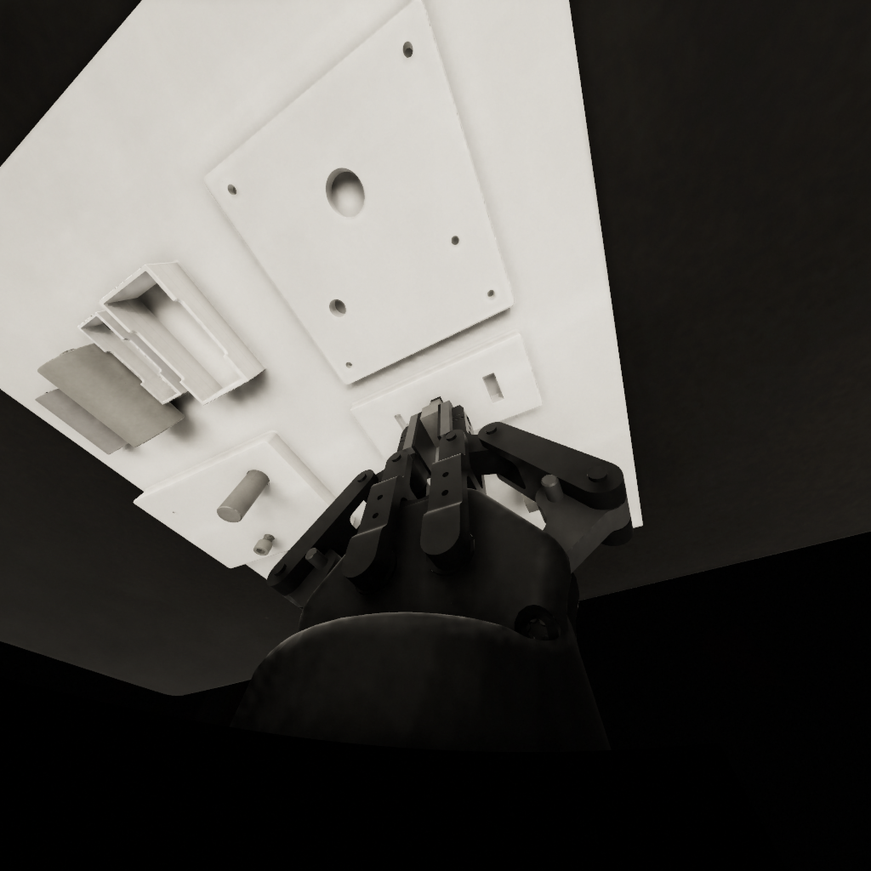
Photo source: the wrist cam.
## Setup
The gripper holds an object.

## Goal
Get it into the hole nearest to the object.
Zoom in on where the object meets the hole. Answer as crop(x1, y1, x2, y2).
crop(370, 360, 470, 460)
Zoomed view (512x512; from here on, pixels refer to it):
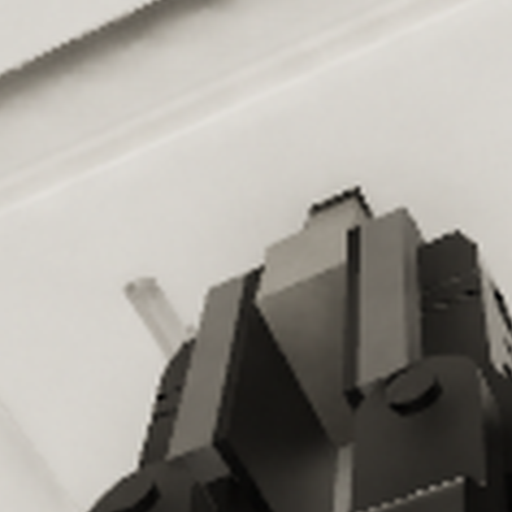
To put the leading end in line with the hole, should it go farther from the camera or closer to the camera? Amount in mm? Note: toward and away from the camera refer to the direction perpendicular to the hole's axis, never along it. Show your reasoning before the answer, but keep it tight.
Leading end at (356, 264), hole at (354, 261)
Gap along the axis ≈ 1.2 mm
Pushed straight in, it lands at (356, 259)
Its miss has a component of 1.6 px closer to the camera
Scale that way ≈ 6.83 px/mm
Offset = 1.6 / 6.83 = 0.2 mm
Answer: 0.2 mm farther
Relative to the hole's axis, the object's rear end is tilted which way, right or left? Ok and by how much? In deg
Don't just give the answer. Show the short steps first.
Leading end at (356, 264)
20 mm back along its center line: (344, 335)
If it were straight, that would be at (352, 347)
The difference has a component of 8.5 px left
At about 8.59 px/mm, that's 8.5 / 8.59 = 1.0 mm
Its rear end leans asin(1.0 / 20) = 3° that way, so its leading end points right
Answer: 3° left
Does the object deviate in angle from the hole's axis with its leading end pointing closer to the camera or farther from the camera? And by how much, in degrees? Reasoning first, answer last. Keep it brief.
If it were straight, the object would be seen about 29° from end-on
It's seen about 25° from end-on
Its rear end leans 29 - 25 = 4° closer to the camera, so its leading end points farther from the camera
Answer: 4° farther
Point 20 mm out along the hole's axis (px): (351, 344)
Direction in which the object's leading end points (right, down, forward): [0.08, -0.48, 0.87]
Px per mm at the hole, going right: 7.8
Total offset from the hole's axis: 0.3 mm
